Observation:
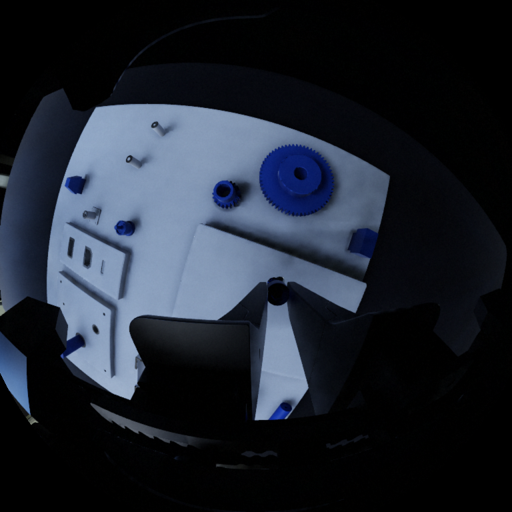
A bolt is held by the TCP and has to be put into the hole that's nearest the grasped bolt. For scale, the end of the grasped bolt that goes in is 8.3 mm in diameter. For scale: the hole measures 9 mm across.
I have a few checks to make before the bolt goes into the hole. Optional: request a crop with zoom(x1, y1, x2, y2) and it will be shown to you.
zoom(220, 230, 320, 330)
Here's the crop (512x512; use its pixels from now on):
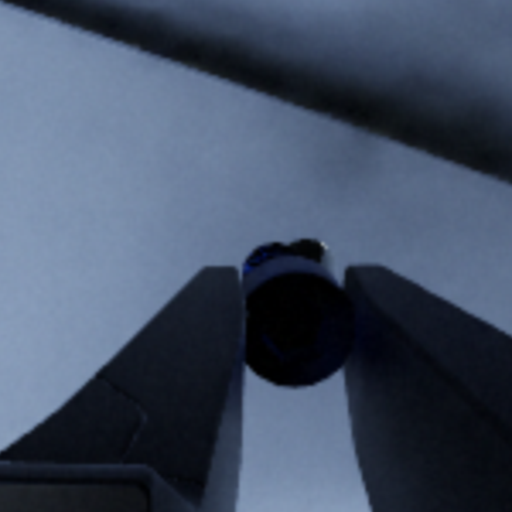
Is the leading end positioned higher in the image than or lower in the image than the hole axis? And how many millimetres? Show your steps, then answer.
Leading end at (273, 272), hole at (305, 269)
Gap along the axis ≈ 17.7 mm
Pushed straight in, it lands at (263, 247)
Its miss has a component of 22.3 px up in the image
Scale that way ≈ 6.52 px/mm
Offset = 22.3 / 6.52 = 3.4 mm
Answer: 3.4 mm higher
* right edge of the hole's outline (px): (335, 268)
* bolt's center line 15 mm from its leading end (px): (284, 299)
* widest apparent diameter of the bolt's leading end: 63 px
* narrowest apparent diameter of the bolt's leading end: 60 px
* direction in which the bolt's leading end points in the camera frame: [0.00, -0.08, 1.00]
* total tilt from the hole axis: 1 deg
